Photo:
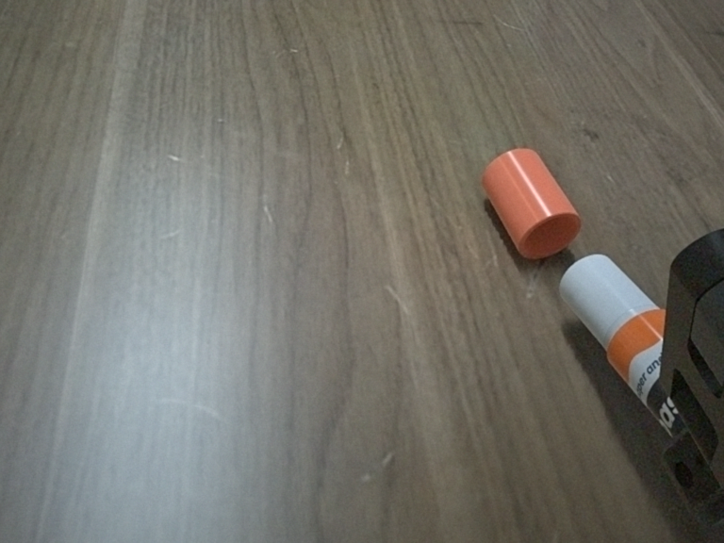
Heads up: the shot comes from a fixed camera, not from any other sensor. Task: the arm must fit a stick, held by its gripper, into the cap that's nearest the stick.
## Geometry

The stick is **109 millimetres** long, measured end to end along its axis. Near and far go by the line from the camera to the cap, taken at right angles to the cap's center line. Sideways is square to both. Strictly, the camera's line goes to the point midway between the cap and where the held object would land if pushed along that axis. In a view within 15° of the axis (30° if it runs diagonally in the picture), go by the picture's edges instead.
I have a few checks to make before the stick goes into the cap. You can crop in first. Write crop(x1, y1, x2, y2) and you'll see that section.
crop(384, 130, 724, 470)
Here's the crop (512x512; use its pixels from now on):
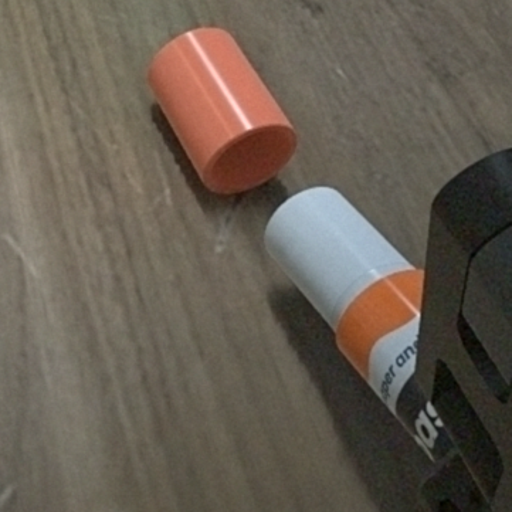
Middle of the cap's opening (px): (250, 160)
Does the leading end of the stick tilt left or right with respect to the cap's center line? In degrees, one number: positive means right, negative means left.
-8
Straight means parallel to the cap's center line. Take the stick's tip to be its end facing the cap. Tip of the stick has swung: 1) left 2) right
1
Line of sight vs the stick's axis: 51 degrees
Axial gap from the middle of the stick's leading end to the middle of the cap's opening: 23 mm
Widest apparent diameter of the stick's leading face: 92 px
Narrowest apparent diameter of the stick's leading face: 57 px
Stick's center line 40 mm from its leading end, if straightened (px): (396, 370)
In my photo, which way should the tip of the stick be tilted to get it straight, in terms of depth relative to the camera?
Toward the camera
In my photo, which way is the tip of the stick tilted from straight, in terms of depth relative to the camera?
Away from the camera
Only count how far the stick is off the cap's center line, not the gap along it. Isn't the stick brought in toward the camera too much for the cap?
Yes
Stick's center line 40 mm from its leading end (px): (411, 340)
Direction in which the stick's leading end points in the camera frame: [-0.30, -0.58, 0.76]
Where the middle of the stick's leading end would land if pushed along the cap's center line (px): (257, 149)
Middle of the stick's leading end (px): (304, 223)
